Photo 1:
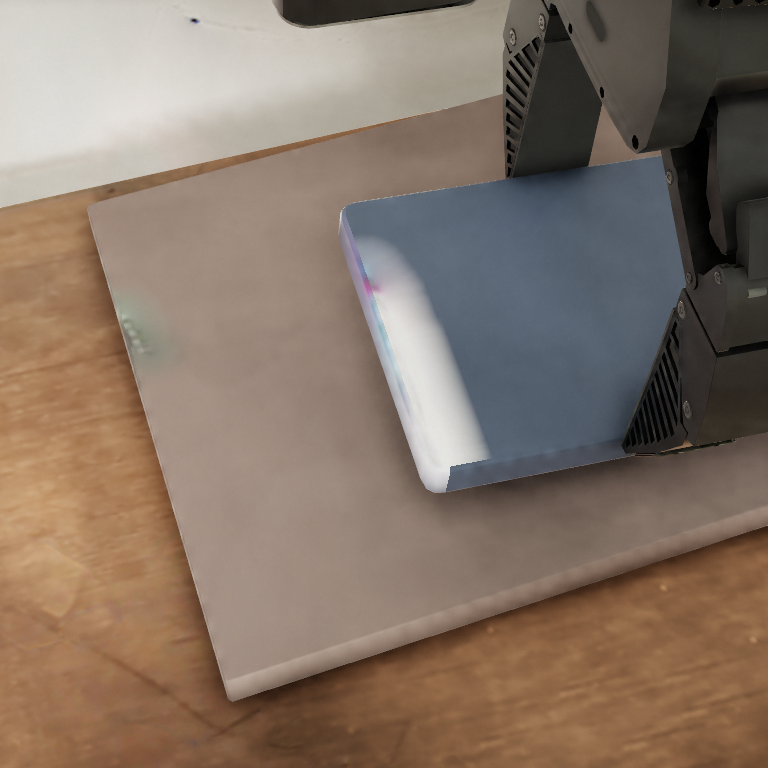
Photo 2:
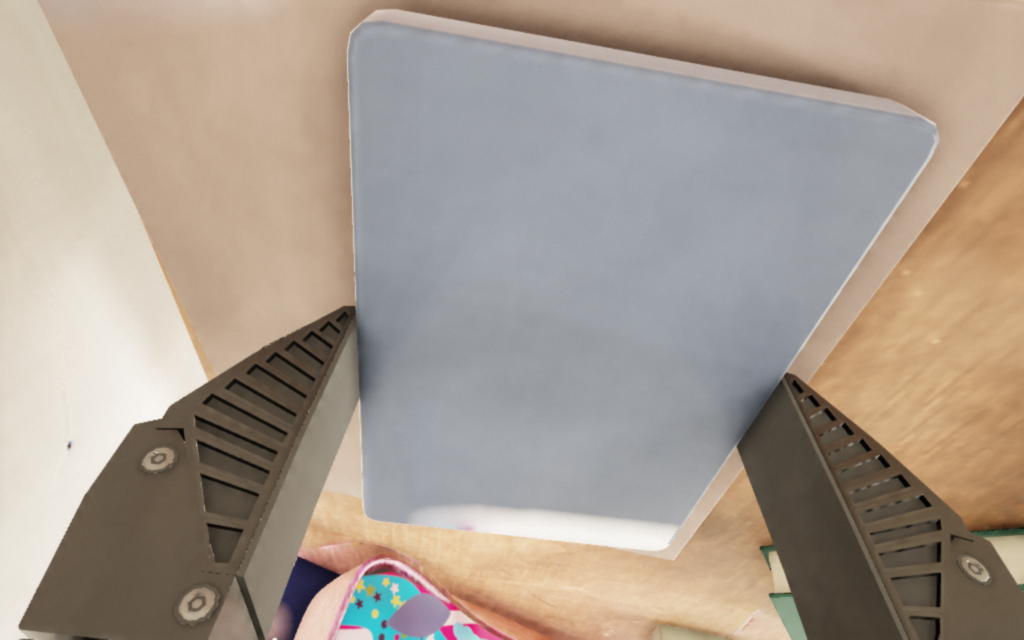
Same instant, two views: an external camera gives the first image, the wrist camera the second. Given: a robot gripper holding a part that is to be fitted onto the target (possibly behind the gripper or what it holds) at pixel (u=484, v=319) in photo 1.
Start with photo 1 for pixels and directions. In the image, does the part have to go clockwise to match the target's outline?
No.
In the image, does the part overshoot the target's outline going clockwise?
Yes.
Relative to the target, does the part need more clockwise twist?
No.
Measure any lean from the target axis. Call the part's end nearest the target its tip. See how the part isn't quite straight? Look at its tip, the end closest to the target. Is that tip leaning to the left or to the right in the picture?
Left
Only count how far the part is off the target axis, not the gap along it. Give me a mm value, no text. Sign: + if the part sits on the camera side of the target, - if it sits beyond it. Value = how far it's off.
10.1
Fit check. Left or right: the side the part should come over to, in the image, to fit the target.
Left
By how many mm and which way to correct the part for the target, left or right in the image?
38.1 mm left
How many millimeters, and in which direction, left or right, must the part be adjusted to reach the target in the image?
38.1 mm, left
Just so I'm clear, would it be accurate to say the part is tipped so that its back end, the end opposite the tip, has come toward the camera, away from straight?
Yes
